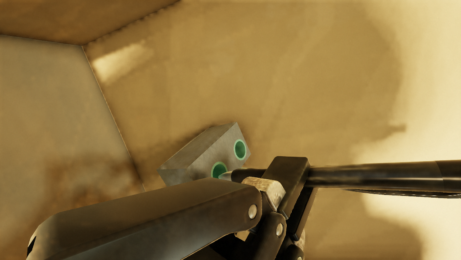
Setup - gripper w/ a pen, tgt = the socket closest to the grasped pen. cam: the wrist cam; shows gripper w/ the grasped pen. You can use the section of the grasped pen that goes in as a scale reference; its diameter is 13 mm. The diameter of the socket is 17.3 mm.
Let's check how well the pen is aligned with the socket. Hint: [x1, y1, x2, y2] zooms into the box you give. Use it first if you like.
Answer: [180, 140, 280, 240]
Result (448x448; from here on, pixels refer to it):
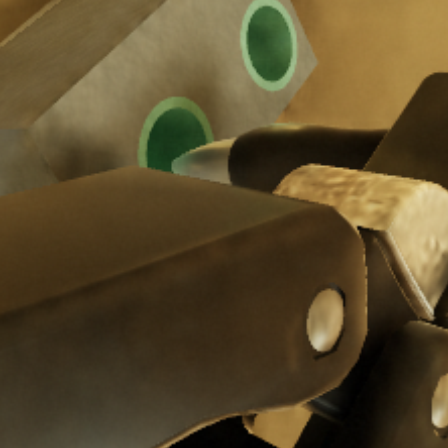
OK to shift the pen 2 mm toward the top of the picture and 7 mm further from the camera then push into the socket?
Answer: Yes. It's already straight, so go ahead.
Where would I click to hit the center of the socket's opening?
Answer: (178, 153)
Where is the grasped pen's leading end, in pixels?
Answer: (175, 166)
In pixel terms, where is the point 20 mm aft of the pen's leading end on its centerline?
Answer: (263, 165)
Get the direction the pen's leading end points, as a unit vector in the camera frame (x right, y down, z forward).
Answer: [-0.77, 0.17, 0.62]
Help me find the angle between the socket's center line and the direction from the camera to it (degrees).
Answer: 47
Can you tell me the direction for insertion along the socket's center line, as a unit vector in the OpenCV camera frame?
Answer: [-0.77, 0.15, 0.62]
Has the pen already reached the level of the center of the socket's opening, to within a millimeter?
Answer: no
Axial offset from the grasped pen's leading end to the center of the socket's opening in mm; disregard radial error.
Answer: 6 mm
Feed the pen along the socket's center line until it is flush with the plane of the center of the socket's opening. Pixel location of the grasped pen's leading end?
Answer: (152, 166)
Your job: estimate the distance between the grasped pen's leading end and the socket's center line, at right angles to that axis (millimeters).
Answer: 7
